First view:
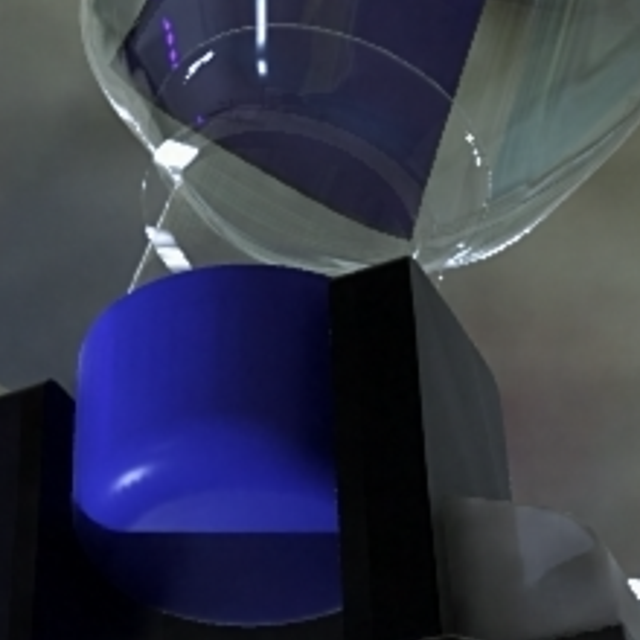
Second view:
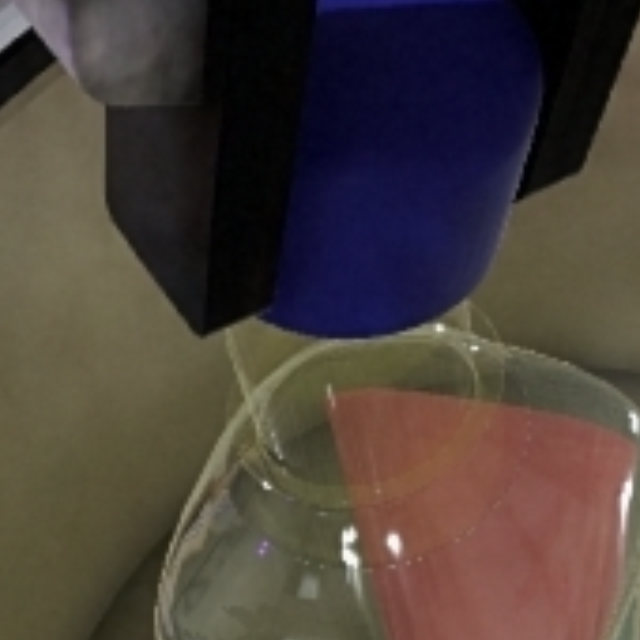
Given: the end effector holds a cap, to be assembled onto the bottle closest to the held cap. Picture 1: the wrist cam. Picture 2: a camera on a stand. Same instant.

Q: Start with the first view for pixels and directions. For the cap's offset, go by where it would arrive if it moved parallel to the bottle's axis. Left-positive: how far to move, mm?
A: 0.8 mm
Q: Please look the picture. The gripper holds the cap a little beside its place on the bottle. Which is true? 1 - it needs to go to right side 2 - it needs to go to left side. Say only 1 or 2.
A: 2
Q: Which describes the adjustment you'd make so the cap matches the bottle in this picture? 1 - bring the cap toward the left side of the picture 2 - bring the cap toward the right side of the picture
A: 1
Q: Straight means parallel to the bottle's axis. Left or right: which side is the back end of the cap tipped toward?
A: Right
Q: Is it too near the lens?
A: Yes
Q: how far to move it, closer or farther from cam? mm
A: farther, 4.2 mm
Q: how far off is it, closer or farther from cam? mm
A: closer, 4.2 mm
